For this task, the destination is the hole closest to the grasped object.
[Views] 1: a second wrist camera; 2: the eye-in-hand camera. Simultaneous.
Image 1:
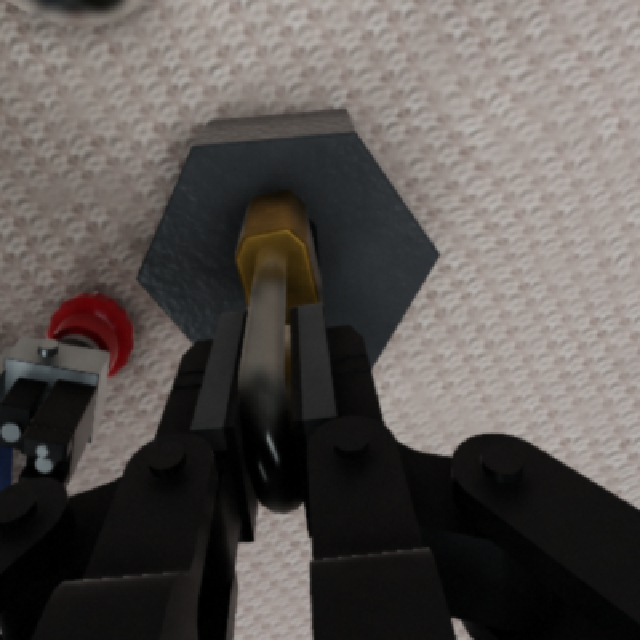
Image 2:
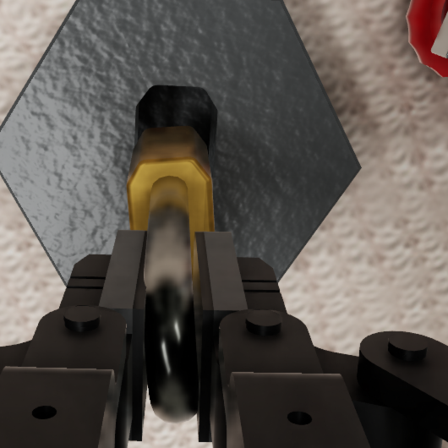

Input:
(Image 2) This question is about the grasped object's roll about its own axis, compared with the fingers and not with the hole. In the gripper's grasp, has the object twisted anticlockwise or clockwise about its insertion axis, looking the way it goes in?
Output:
Anticlockwise
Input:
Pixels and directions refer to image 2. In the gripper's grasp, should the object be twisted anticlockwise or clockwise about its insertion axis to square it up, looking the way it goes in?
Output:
Clockwise
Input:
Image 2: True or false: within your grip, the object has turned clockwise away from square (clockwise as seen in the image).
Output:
False
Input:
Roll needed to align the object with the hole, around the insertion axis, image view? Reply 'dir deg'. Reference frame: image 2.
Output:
cw 7
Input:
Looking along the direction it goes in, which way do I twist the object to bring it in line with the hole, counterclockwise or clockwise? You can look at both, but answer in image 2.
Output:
Twist it 7° clockwise.
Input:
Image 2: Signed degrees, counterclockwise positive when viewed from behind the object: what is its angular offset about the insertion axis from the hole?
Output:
+7
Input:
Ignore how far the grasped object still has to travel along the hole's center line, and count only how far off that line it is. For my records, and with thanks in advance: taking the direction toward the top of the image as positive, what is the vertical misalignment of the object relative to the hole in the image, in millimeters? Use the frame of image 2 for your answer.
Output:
-8.4 mm
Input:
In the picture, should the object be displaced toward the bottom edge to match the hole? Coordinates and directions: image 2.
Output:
No
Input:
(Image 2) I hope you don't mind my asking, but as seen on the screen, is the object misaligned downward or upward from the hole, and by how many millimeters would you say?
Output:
Downward, 8.4 mm
